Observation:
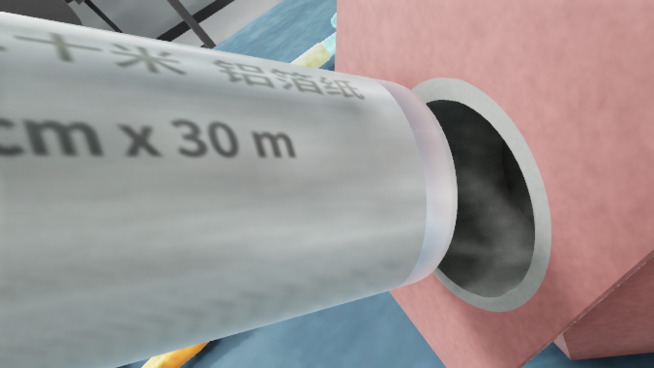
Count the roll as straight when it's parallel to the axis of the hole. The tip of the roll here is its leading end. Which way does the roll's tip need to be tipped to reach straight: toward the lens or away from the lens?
Toward the lens, by 7°.
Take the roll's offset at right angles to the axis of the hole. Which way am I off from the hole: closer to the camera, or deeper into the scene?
Deeper into the scene.
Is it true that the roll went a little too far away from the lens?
Yes
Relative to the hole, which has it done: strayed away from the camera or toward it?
away
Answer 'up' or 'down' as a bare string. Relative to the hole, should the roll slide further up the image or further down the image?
down
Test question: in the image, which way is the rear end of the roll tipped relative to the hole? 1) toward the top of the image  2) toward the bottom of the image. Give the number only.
1
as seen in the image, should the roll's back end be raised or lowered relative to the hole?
it should be lowered.
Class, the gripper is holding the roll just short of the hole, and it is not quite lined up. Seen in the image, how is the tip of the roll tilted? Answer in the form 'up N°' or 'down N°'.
down 11°
